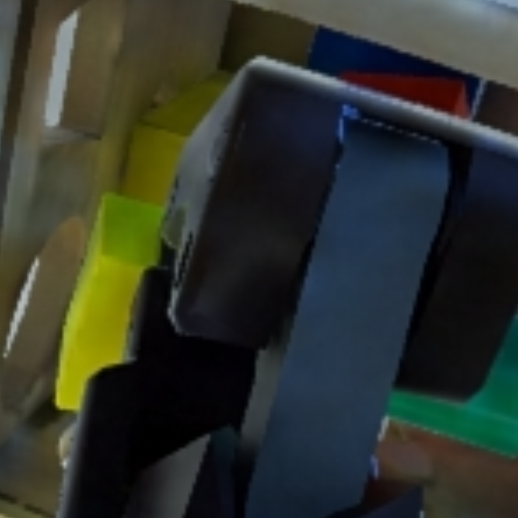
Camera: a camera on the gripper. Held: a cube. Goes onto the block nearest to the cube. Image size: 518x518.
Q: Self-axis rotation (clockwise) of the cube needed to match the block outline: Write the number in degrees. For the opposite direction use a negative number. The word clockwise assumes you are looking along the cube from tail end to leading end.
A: -6

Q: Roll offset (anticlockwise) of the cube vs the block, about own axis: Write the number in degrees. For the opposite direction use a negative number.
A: -6

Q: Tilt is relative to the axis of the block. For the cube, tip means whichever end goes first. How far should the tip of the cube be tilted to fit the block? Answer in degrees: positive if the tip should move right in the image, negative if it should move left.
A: +23°

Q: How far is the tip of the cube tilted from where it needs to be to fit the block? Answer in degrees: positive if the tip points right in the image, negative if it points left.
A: -23°

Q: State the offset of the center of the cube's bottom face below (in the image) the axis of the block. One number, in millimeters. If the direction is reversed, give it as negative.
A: 0.5
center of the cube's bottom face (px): (158, 281)
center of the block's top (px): (180, 195)
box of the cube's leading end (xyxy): [63, 190, 257, 366]
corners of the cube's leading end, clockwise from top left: (104, 190), (257, 232), (208, 366), (63, 329)
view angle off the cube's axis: 25 degrees
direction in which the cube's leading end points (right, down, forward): [-0.04, -0.46, 0.89]
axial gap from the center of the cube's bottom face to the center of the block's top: 46.8 mm
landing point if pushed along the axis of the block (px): (235, 205)
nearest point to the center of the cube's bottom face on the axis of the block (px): (94, 269)
